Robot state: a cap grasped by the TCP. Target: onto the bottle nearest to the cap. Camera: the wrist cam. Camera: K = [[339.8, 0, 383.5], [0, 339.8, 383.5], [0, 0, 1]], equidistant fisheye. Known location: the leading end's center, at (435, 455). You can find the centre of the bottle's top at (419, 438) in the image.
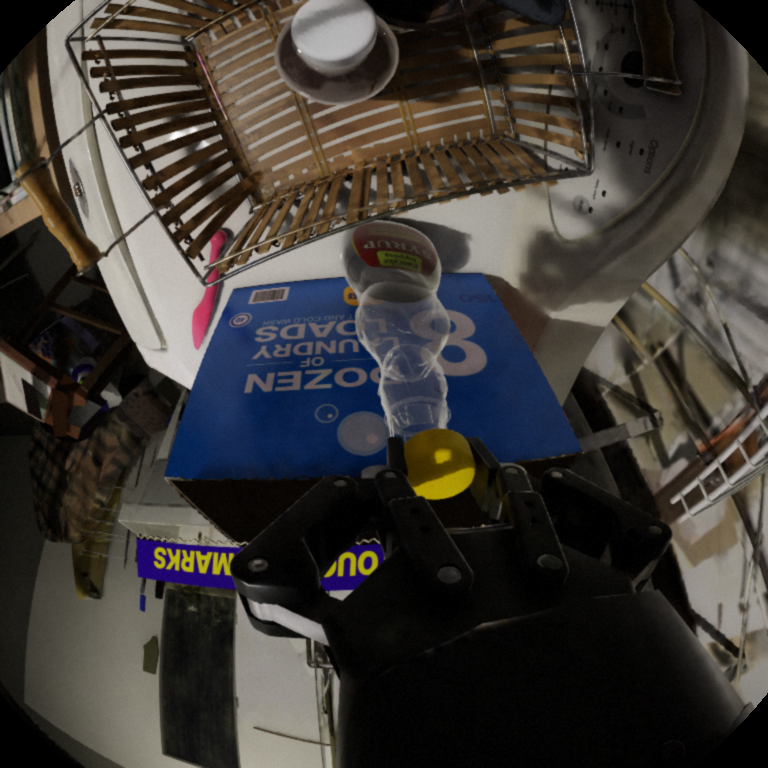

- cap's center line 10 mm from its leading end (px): (438, 469)
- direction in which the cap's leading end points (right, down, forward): [-0.03, -0.53, 0.85]
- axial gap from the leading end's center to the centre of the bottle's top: 11.0 mm
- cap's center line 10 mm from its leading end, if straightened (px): (438, 472)
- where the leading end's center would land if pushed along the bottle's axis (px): (431, 436)
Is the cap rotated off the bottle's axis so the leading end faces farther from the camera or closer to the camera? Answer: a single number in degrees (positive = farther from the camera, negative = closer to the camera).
15
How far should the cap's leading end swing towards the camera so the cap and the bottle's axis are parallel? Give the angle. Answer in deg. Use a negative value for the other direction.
15
